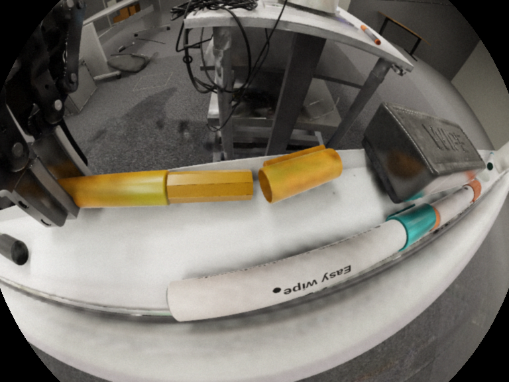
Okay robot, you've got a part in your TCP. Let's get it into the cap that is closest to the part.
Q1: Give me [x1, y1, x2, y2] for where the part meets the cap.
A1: [130, 100, 310, 280]
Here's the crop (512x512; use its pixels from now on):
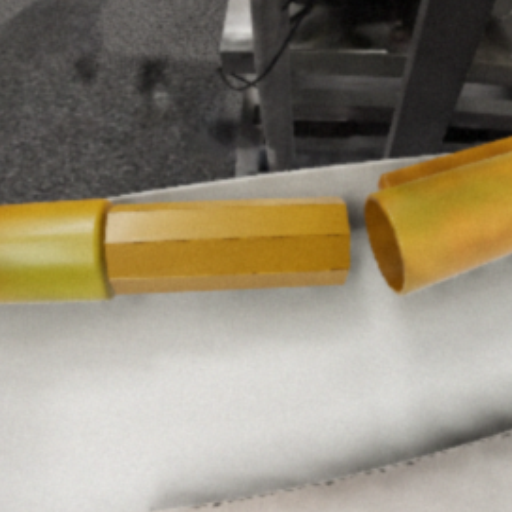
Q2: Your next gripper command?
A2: Swing the part's back end 16° toward the bottom of the picture, pivoting on its leading end. Move the part 3 mm toward the bottom of the picture and 4 mm nearer to the camera. Then guide it straight in.
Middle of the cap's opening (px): (383, 246)
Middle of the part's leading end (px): (341, 240)
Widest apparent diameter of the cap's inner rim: 97 px
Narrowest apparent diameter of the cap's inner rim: 26 px
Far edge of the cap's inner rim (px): (372, 249)
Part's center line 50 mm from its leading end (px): (31, 253)
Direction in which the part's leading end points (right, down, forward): [0.98, -0.04, 0.21]
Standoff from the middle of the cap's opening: 5 mm
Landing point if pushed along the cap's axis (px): (371, 230)
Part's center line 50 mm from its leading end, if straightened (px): (45, 339)
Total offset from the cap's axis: 5 mm
